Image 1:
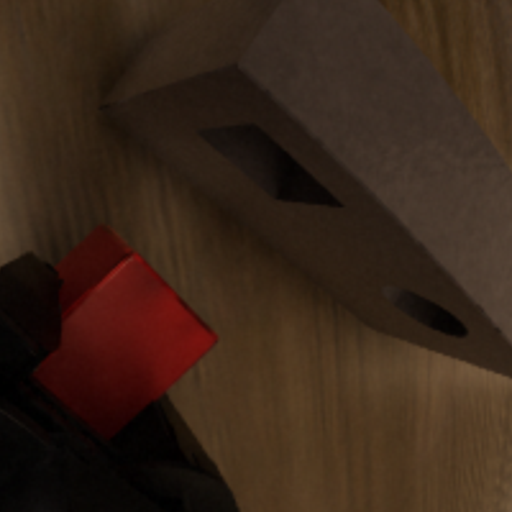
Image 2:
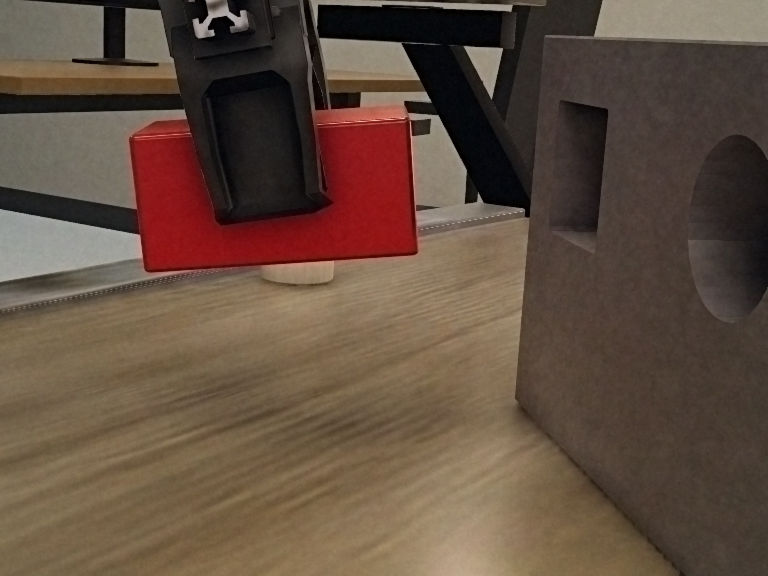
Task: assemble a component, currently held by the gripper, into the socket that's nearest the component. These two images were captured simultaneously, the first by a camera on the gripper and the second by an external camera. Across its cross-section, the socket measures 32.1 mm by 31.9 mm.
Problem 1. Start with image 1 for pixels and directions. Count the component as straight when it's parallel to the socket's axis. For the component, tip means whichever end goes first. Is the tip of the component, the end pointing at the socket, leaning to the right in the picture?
Yes
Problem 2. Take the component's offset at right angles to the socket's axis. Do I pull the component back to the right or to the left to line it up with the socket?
right
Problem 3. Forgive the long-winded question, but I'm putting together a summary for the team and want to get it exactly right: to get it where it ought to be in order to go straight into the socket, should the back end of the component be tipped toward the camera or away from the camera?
Toward
